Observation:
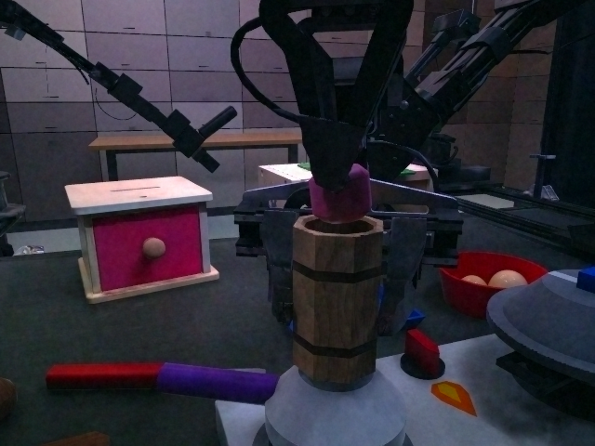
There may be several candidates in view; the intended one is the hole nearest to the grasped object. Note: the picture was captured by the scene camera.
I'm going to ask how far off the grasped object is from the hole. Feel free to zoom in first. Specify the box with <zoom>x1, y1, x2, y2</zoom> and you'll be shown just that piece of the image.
<zoom>280, 150, 420, 290</zoom>
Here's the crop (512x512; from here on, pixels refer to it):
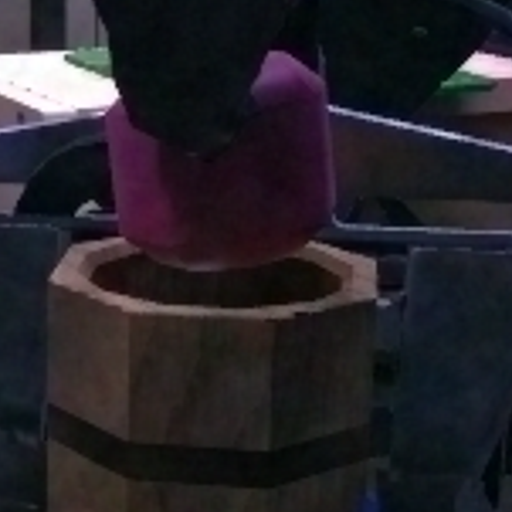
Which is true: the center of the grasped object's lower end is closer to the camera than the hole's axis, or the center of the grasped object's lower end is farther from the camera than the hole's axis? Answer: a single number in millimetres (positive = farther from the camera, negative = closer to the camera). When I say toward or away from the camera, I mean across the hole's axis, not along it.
-0.8
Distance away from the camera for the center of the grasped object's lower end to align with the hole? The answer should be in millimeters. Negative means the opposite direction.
0.8
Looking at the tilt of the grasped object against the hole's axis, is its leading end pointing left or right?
Right
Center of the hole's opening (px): [217, 270]
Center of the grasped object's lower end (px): [232, 252]
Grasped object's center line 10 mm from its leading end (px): [224, 177]
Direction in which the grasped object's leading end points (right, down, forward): [0.12, 0.97, 0.23]
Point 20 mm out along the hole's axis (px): [220, 120]
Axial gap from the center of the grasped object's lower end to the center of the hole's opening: 2.7 mm
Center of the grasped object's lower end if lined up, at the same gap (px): [217, 250]
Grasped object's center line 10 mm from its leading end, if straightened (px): [233, 177]
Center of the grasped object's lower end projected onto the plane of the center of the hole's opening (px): [231, 272]
